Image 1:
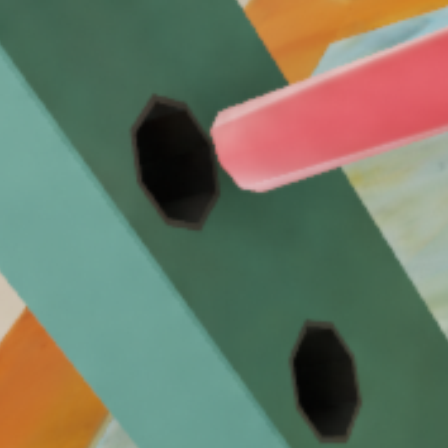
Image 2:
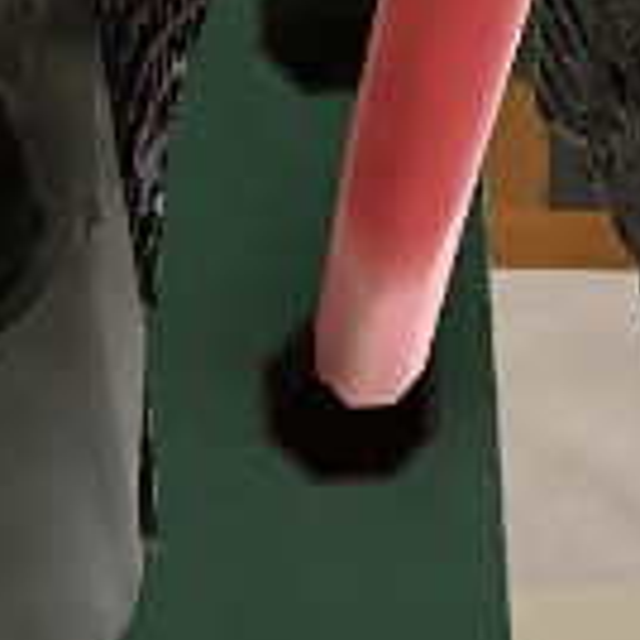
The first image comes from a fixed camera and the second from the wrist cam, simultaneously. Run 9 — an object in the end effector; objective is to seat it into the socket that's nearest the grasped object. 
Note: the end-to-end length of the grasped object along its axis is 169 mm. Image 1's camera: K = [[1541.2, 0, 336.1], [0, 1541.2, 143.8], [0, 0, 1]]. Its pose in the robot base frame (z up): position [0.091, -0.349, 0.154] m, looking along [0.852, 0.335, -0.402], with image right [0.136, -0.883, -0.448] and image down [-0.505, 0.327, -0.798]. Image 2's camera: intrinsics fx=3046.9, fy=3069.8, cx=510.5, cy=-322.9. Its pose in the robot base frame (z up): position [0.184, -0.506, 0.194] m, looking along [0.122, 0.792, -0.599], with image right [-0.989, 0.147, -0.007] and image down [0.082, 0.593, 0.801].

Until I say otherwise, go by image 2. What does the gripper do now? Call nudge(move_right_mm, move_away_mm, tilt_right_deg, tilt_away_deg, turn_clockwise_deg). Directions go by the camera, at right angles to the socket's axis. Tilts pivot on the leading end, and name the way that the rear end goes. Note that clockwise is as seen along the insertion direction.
nudge(-1.5, 0.0, 0, 6, 0)
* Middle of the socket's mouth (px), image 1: [176, 163]
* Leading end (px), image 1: [236, 153]
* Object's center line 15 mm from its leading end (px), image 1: [347, 109]
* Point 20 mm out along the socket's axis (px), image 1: [327, 121]
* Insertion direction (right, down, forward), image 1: [-0.84, 0.22, 0.50]
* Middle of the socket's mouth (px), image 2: [349, 396]
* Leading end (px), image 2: [369, 350]
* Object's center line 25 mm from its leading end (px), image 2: [373, 238]
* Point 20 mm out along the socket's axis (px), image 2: [351, 288]
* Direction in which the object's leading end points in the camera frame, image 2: [-0.05, 0.51, 0.86]
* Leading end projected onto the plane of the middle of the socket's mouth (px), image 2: [368, 396]
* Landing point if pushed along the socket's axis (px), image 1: [171, 171]
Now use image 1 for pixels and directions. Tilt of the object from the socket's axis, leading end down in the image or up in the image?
Down
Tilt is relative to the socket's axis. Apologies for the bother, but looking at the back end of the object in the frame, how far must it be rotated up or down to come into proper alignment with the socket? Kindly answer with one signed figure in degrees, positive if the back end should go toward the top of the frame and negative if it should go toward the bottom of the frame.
-5.2°
